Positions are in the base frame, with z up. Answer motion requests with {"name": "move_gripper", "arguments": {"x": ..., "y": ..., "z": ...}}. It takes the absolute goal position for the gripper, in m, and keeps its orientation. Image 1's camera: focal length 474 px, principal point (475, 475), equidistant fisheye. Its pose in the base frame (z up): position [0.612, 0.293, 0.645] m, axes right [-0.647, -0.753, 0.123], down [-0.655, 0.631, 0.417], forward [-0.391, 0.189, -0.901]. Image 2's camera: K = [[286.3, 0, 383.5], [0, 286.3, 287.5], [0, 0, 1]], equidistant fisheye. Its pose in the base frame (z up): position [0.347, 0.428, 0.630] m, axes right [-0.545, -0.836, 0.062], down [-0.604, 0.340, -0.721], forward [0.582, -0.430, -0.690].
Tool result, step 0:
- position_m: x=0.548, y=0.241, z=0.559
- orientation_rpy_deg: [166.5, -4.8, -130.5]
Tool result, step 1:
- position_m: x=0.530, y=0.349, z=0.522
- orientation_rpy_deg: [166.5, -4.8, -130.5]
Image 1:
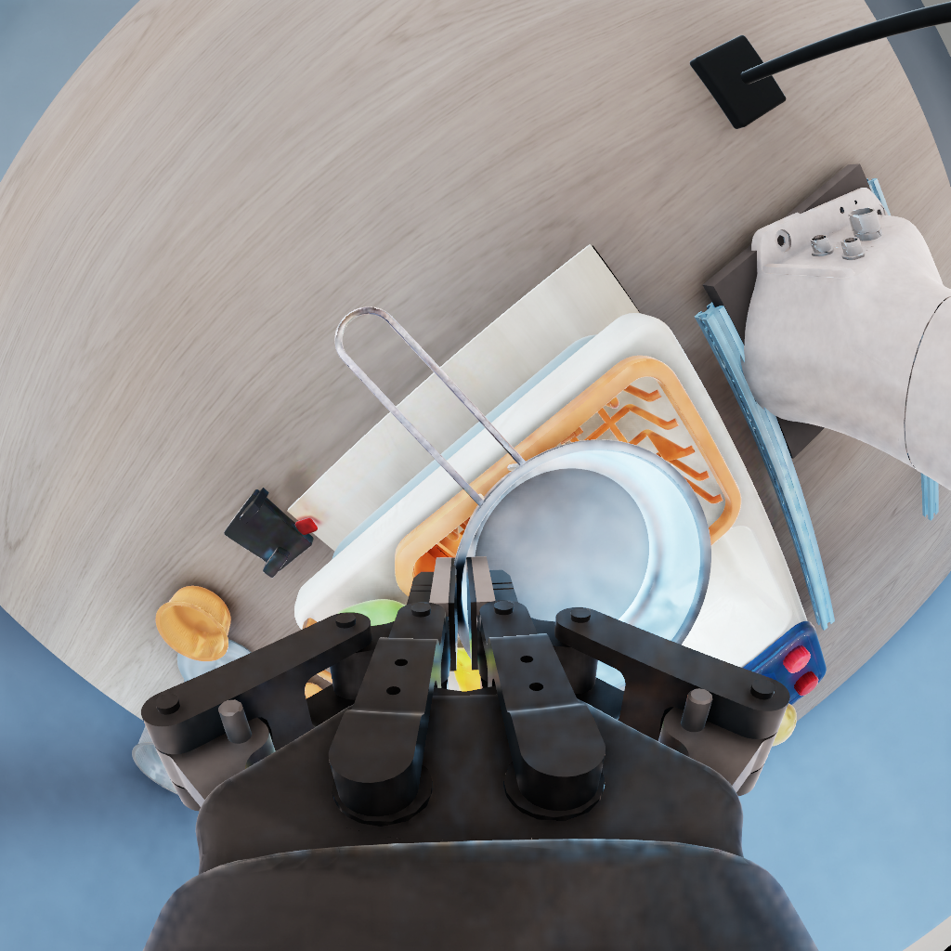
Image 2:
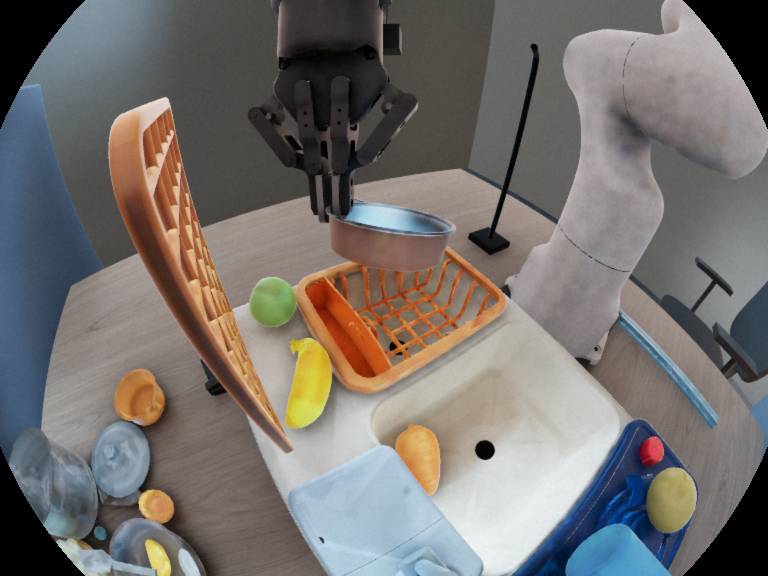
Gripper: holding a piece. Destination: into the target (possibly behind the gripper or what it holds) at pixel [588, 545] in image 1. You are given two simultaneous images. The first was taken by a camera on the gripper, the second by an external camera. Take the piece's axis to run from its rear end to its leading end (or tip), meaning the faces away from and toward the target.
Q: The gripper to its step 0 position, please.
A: {"name": "move_gripper", "arguments": {"x": 0.548, "y": 0.241, "z": 0.559}}
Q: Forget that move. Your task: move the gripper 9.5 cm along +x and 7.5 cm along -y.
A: {"name": "move_gripper", "arguments": {"x": 0.625, "y": 0.274, "z": 0.522}}
